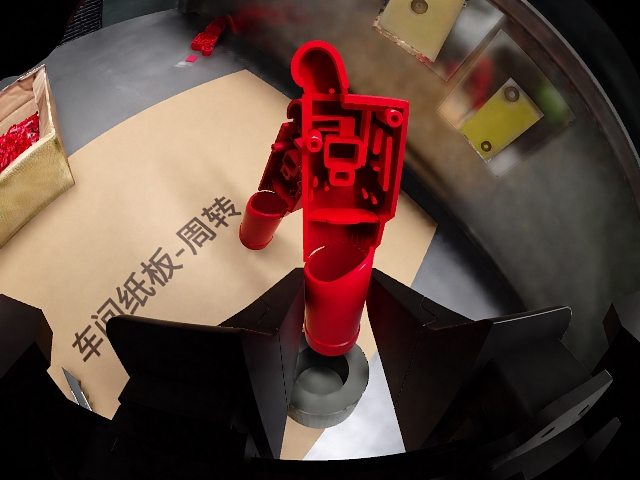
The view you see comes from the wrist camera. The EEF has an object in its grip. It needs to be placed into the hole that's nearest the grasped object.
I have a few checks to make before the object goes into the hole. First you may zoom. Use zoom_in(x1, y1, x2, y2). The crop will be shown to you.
zoom_in(140, 130, 490, 480)
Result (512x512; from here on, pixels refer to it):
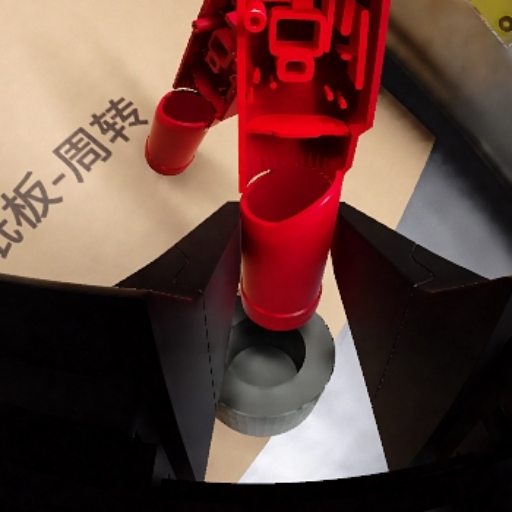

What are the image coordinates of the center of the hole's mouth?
(264, 349)

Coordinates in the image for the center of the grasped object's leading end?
(280, 299)

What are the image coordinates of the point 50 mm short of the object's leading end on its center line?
(290, 185)

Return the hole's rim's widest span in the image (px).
83 px

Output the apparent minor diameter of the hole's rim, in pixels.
73 px

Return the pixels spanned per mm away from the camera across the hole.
2.5

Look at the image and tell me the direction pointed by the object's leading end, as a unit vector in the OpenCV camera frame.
[-0.02, 0.83, 0.56]

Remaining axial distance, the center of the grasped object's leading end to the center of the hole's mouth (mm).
14 mm

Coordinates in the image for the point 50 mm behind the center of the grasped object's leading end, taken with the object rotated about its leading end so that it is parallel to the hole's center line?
(291, 195)

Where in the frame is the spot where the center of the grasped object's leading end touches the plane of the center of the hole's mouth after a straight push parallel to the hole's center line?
(277, 318)

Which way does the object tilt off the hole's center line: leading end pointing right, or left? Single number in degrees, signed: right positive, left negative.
1

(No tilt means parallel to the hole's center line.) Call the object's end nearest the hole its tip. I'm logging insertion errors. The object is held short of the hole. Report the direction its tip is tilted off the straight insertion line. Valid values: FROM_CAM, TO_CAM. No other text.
TO_CAM

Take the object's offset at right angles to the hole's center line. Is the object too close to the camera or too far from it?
Too far
